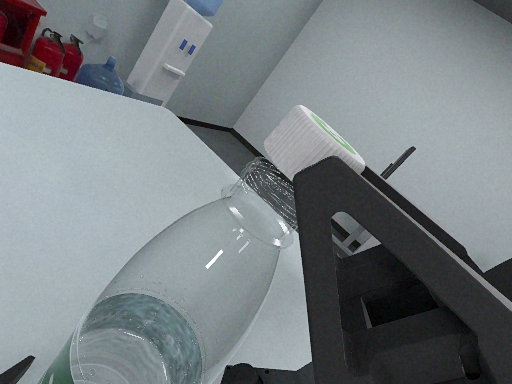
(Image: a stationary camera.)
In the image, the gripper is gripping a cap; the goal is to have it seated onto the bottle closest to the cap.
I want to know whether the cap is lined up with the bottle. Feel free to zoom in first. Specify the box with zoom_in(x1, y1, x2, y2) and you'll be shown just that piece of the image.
zoom_in(220, 90, 370, 240)
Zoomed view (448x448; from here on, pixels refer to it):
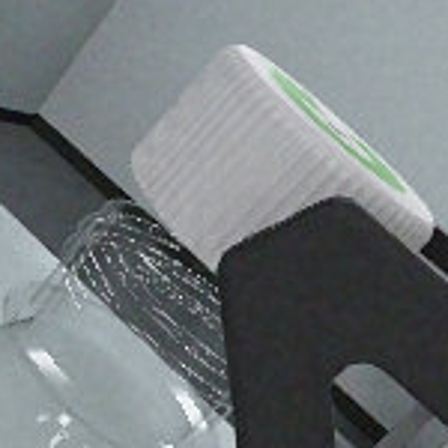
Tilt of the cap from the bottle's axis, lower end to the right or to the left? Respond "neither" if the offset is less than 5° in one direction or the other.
neither
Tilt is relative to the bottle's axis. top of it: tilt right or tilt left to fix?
left
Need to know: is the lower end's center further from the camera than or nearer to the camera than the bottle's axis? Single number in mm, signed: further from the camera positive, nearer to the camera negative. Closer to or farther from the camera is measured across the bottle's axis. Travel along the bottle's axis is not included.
+2
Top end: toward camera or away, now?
toward
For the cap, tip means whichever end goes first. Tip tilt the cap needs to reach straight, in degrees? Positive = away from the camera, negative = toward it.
-4°
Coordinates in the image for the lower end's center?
(234, 240)
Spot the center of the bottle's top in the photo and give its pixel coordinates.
(199, 270)
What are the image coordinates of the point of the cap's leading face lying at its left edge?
(135, 150)
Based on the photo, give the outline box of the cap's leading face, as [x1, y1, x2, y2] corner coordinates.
[130, 149, 333, 338]
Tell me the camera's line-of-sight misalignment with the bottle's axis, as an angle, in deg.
77°
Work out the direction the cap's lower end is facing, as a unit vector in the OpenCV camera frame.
[-0.62, 0.69, 0.38]
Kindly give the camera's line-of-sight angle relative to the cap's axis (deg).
76°
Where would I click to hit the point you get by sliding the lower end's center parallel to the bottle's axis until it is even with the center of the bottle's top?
(206, 272)
